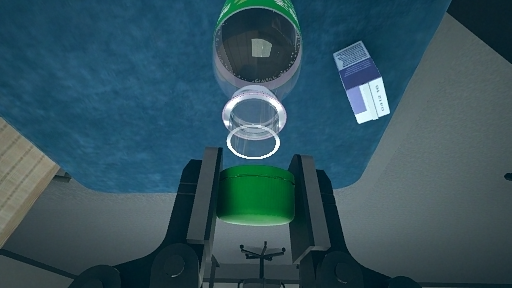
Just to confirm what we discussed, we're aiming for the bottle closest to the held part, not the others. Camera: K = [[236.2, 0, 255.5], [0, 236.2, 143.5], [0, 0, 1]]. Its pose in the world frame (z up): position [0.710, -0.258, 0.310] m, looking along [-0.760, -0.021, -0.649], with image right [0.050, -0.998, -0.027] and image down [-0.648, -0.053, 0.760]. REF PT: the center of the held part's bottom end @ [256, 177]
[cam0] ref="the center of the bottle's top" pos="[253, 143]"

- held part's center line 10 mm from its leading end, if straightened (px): [255, 200]
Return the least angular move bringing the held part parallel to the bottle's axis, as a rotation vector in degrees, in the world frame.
[0, 15, 0]
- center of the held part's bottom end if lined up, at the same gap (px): [251, 179]
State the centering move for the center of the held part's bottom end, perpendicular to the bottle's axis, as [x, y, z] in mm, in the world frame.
[-1.7, 2.0, 0.0]
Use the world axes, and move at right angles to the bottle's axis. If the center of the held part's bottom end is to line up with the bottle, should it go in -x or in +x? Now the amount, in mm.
-x, 2 mm
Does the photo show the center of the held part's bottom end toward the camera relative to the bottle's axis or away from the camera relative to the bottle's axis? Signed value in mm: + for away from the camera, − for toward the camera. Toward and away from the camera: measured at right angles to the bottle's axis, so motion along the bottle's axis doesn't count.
-2
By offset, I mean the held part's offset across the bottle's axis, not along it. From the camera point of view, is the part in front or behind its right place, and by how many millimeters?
In front, 2 mm
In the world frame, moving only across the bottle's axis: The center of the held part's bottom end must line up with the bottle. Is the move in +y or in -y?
+y
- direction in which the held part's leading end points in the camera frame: [0.03, -0.90, 0.43]
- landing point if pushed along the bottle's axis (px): [257, 141]
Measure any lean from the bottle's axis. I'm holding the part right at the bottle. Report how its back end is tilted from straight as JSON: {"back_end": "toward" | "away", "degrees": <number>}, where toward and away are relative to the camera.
{"back_end": "away", "degrees": 15}
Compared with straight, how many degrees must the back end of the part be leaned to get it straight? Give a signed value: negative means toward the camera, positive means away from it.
-15°
